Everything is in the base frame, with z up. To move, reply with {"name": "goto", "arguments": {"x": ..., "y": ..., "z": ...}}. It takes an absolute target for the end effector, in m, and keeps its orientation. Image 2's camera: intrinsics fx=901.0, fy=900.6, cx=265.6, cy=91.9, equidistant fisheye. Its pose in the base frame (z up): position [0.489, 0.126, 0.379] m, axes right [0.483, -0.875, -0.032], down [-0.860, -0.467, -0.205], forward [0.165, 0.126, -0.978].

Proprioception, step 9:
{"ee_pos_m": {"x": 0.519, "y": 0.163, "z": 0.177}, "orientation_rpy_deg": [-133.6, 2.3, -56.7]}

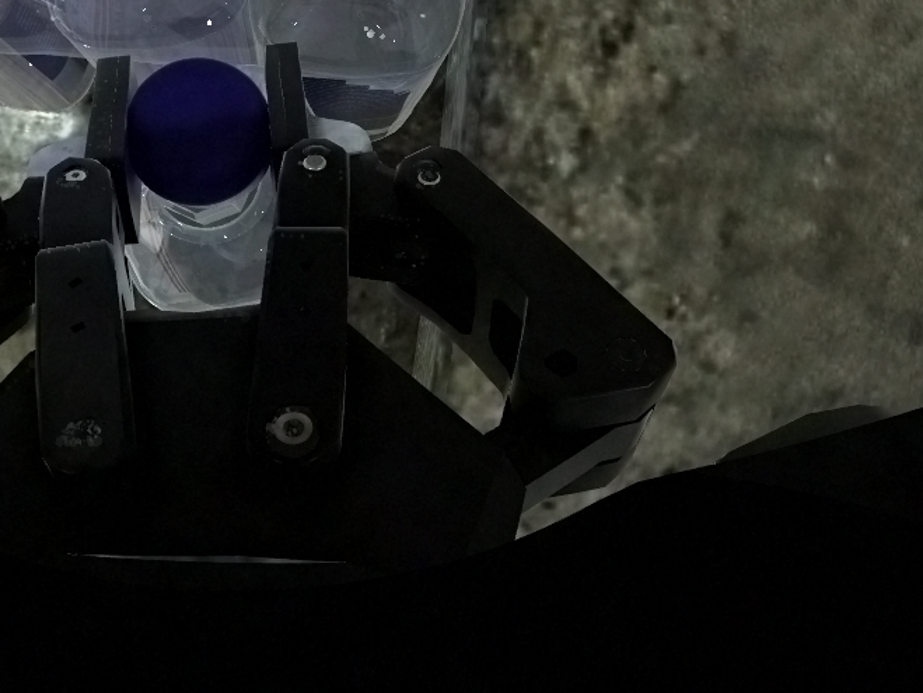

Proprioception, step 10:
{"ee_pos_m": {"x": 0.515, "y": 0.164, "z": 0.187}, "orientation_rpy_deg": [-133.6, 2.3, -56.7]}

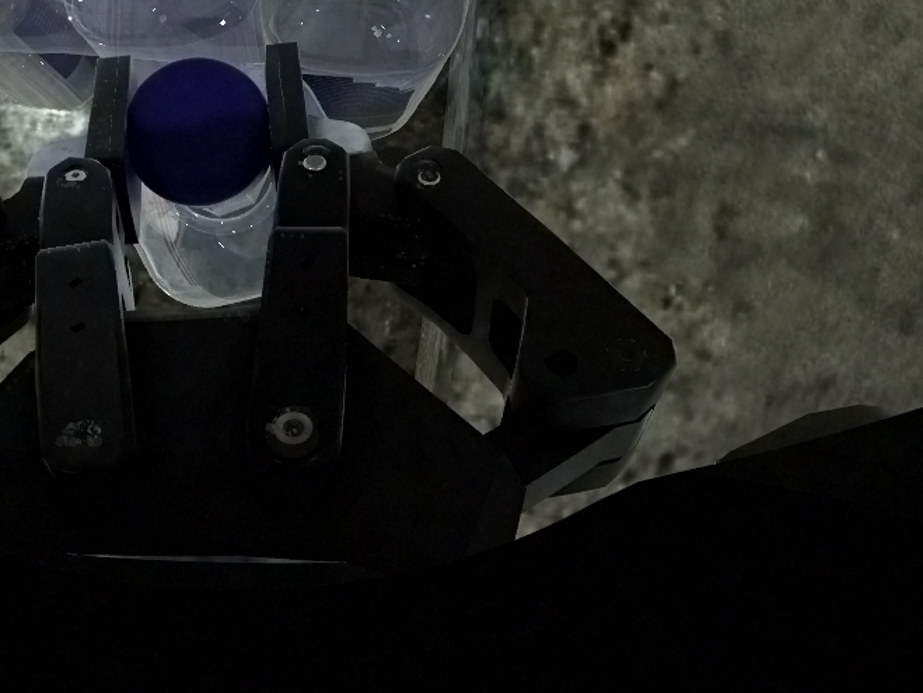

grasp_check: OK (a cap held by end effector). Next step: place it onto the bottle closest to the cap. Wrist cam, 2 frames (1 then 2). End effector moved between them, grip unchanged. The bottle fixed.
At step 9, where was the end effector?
{"x": 0.519, "y": 0.163, "z": 0.177}
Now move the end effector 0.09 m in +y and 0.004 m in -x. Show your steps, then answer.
Now at {"x": 0.515, "y": 0.164, "z": 0.187}
Move by {"x": -0.004, "y": 0.090, "z": 0.000}
x: 0.515 - 0.004 = 0.511
y: 0.164 + 0.090 = 0.254
z: 0.187 + 0.000 = 0.187
Final answer: {"name": "goto", "arguments": {"x": 0.511, "y": 0.254, "z": 0.187}}
